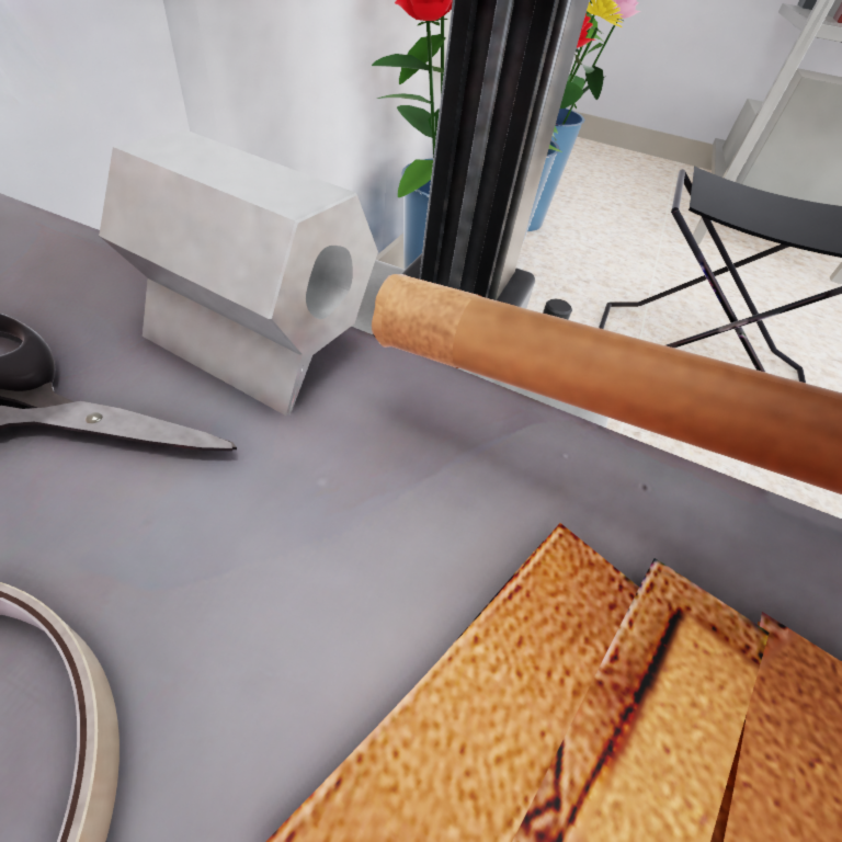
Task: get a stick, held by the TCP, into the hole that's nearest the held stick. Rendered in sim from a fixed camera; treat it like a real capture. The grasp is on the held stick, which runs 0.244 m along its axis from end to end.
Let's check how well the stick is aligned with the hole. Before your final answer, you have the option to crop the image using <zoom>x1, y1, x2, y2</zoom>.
<zoom>240, 120, 710, 590</zoom>
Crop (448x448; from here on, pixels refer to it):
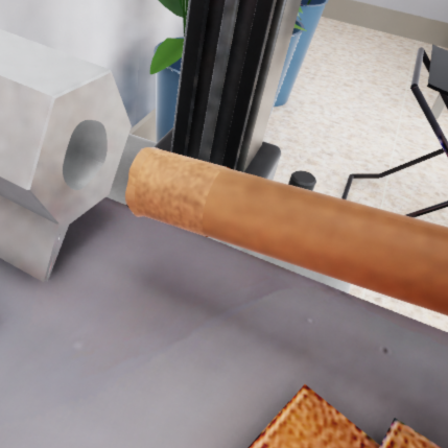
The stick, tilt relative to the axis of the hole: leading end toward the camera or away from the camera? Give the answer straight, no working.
Away
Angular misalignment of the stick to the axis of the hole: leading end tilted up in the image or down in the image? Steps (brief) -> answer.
Leading end at (142, 180)
50 mm back along its center line: (324, 234)
If it were straight, that would be at (316, 256)
The difference has a component of 23.5 px up in the image
At about 4.33 px/mm, that's 23.5 / 4.33 = 5.4 mm
Its back end leans asin(5.4 / 50) = 6° that way, so its leading end points down in the image
=> Down
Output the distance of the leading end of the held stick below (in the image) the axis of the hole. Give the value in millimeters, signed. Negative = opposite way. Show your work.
Leading end at (142, 180), hole at (86, 154)
Gap along the axis ≈ 19.1 mm
Pushed straight in, it lands at (85, 155)
Its miss has a component of 1.1 px down in the image
Scale that way ≈ 3.6 px/mm
Offset = 1.1 / 3.6 = 0.3 mm
=> 0.3
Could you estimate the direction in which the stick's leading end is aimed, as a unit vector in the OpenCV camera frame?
[-0.87, -0.34, 0.37]
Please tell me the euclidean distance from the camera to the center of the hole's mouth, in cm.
13.8 cm
